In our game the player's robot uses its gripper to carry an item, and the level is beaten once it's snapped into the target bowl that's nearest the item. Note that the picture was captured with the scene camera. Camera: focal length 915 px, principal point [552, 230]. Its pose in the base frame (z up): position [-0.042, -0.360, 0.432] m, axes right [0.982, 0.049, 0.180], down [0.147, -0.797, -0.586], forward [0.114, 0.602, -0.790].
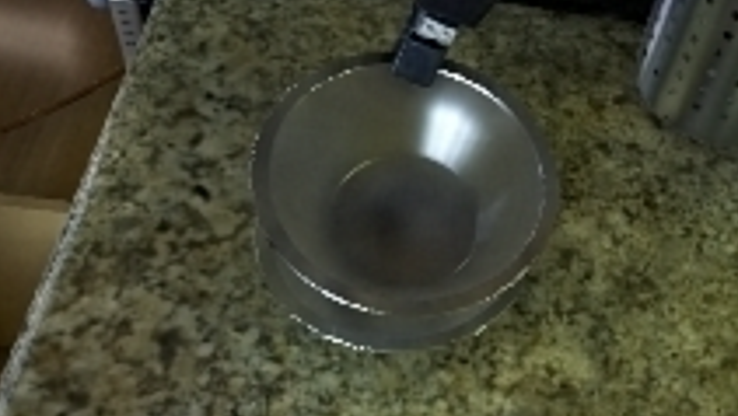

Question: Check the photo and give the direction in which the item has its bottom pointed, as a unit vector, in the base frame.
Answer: [-0.06, 0.15, -0.99]
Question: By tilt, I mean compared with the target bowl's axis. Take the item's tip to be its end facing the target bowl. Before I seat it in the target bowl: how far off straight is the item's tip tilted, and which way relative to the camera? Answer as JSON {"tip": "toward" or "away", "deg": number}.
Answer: {"tip": "away", "deg": 9}
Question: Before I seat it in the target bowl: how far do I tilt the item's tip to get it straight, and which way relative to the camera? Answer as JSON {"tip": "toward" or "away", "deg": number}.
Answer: {"tip": "toward", "deg": 9}
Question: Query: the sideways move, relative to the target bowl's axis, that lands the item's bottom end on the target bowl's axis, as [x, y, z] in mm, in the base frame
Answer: [-1.5, -0.7, 0.0]
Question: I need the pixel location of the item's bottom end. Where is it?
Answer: [402, 221]
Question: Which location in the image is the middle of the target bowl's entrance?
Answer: [398, 229]
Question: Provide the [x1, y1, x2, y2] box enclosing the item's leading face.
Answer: [325, 158, 475, 290]
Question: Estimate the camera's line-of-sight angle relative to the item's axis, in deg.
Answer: 28
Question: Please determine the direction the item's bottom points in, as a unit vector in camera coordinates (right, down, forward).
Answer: [-0.22, 0.45, 0.86]
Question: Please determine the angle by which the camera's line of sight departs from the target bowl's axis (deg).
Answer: 36
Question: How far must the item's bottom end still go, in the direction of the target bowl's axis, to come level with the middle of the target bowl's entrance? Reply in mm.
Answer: Hard to tell from this far: probably 0 to 41 mm. A closer look would settle it.
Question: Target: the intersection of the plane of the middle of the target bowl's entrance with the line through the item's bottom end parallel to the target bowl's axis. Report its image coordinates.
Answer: [401, 229]
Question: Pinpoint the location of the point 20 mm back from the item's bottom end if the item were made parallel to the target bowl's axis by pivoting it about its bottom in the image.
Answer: [404, 197]
